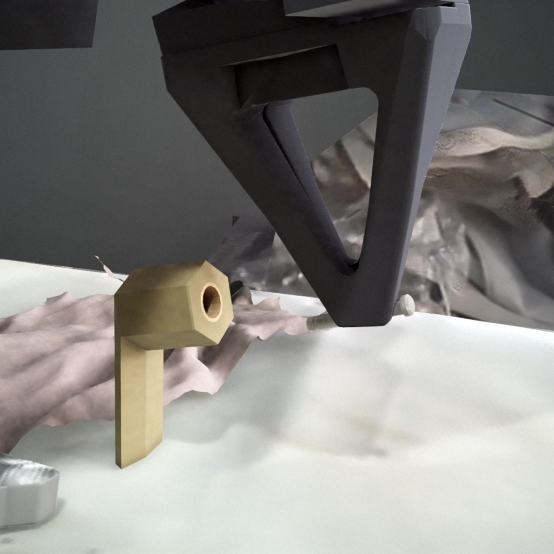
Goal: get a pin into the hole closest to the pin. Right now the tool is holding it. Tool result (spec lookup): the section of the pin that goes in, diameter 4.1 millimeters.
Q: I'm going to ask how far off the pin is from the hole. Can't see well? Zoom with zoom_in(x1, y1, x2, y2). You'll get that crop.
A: zoom_in(170, 240, 360, 430)
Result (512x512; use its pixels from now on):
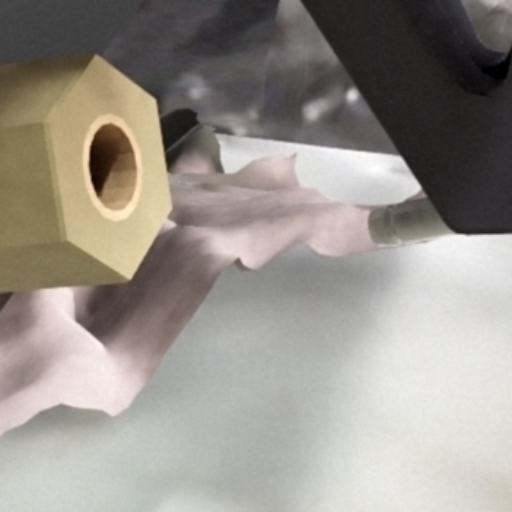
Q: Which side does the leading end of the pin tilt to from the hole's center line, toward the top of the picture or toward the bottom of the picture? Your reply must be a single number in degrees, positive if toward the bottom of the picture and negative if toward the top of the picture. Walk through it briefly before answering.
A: Leading end at (376, 228)
10 mm back along its center line: (466, 210)
If it were straight, that would be at (467, 220)
The difference has a component of 9.8 px toward the top of the picture
At about 10.27 px/mm, that's 9.8 / 10.27 = 1.0 mm
Its back end leans asin(1.0 / 10) = 6° that way, so its leading end points toward the bottom of the picture
=> 6
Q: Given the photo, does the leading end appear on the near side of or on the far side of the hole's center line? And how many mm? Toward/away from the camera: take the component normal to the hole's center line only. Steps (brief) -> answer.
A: Leading end at (376, 228), hole at (113, 167)
Gap along the axis ≈ 24.3 mm
Pushed straight in, it lands at (168, 247)
Its miss has a component of 47.6 px to the far side
Scale that way ≈ 5.2 px/mm
Offset = 47.6 / 5.2 = 9.2 mm
=> 9.2 mm to the far side
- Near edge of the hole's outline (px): (88, 168)
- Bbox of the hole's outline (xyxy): [88, 123, 137, 211]
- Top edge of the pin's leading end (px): (372, 208)
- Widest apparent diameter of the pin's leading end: 40 px
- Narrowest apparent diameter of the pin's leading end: 18 px
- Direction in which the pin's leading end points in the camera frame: [-0.86, 0.20, 0.48]
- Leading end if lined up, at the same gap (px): (325, 143)
